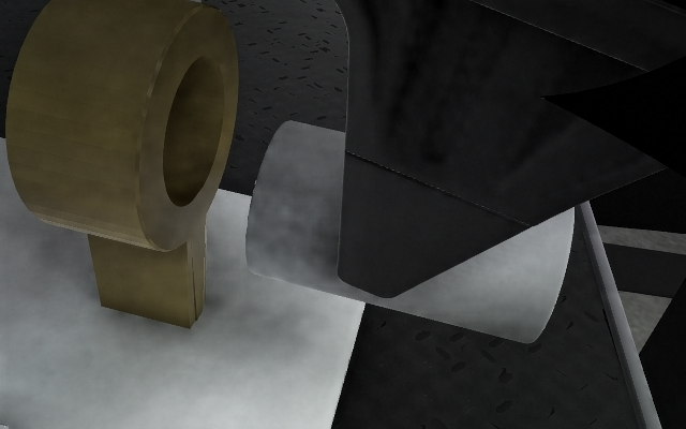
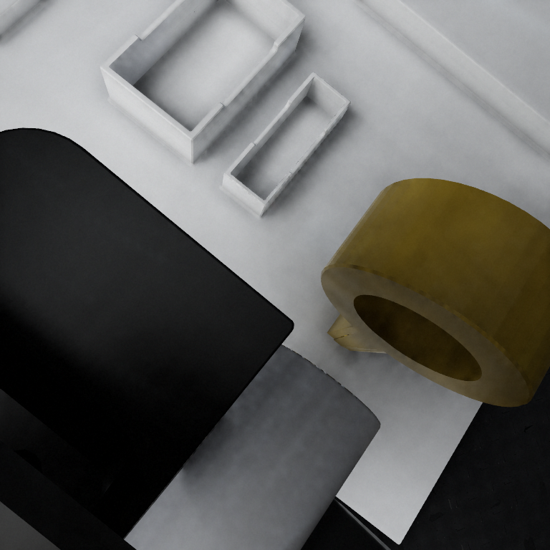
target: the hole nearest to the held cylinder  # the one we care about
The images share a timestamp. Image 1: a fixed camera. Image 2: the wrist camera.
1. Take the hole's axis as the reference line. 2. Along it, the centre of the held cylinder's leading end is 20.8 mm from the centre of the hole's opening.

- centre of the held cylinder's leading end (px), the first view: [269, 196]
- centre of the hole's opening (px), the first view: [196, 132]
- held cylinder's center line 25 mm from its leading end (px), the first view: [385, 224]
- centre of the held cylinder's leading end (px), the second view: [324, 380]
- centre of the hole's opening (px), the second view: [412, 338]
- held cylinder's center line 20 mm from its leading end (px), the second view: [273, 451]
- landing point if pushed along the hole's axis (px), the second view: [370, 312]
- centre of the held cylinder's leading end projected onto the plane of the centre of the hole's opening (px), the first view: [176, 175]

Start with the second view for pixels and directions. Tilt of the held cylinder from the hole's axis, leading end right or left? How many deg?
0.8° right

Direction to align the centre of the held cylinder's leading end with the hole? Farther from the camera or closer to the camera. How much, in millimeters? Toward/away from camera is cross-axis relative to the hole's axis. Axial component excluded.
1 mm closer

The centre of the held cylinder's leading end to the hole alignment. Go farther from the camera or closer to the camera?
closer

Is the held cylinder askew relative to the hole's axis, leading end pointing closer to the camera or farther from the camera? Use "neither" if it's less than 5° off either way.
neither
